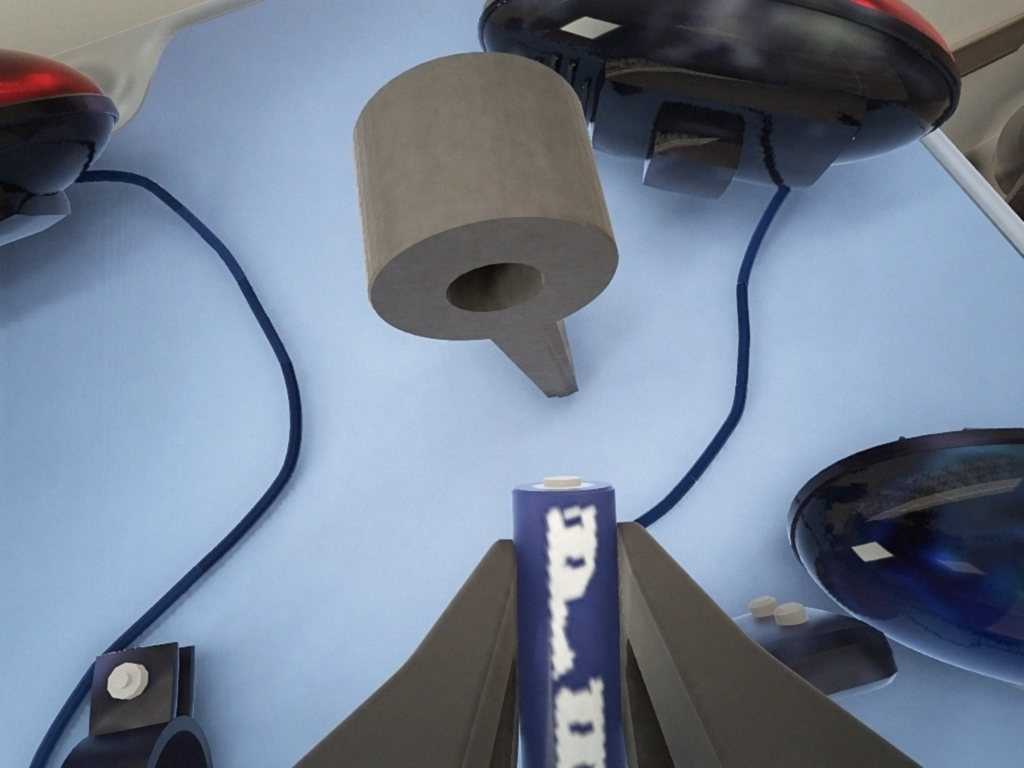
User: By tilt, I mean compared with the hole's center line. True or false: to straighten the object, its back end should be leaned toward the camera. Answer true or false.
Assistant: true

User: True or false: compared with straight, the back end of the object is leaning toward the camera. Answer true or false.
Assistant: false

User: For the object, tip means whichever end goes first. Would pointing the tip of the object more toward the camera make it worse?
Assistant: Yes

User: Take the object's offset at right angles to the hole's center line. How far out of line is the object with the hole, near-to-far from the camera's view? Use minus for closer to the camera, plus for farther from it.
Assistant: -1.2 mm

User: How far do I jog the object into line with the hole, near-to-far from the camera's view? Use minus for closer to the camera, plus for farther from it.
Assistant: +1.2 mm

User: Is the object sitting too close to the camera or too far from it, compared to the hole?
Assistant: Too close

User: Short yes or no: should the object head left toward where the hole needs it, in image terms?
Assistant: Yes

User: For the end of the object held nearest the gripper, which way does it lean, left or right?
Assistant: left

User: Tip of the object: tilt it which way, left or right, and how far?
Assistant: 8° to the left

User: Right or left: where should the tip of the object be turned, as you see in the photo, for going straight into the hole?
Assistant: left
